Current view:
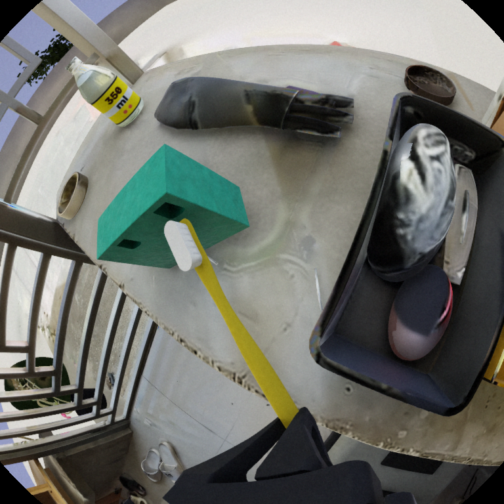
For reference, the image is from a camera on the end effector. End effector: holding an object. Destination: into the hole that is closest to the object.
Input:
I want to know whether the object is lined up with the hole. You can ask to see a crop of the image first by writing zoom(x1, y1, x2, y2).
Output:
zoom(130, 170, 260, 300)
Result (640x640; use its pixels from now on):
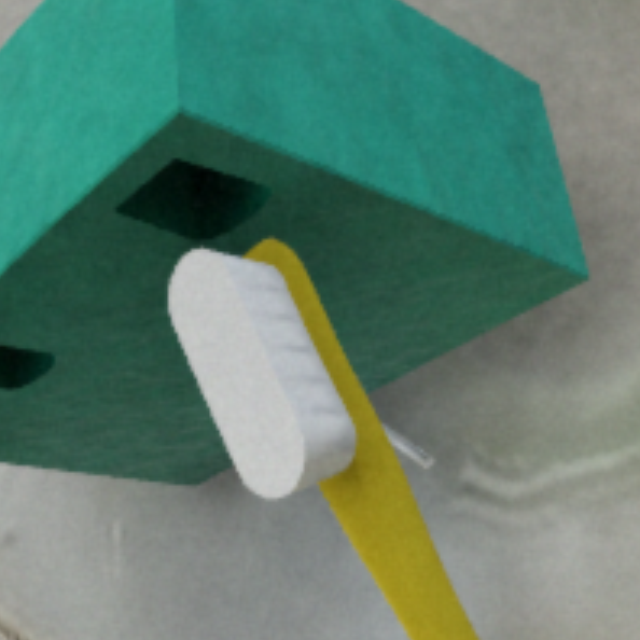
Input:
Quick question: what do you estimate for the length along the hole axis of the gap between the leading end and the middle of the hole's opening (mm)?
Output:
7.6
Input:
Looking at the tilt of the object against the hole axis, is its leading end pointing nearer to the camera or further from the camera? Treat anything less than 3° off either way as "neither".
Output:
neither
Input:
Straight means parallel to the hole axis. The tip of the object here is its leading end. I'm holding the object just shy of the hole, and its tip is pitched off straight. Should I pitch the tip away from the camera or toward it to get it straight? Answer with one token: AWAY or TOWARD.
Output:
AWAY
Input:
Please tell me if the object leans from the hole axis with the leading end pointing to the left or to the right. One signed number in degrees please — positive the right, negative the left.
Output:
-16
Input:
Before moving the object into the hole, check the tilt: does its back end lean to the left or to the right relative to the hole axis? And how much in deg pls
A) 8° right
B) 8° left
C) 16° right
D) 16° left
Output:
C
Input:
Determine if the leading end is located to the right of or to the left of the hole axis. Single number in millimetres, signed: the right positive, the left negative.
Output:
2.6
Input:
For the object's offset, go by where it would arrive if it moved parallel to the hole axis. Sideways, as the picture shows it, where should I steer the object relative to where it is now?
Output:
Further left
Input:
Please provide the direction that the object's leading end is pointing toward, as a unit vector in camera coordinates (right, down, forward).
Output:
[-0.48, -0.86, 0.17]
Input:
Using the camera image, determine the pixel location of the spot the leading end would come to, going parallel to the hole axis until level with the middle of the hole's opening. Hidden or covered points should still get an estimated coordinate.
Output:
(217, 198)
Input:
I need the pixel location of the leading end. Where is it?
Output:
(223, 253)
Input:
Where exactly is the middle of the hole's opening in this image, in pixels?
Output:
(196, 203)
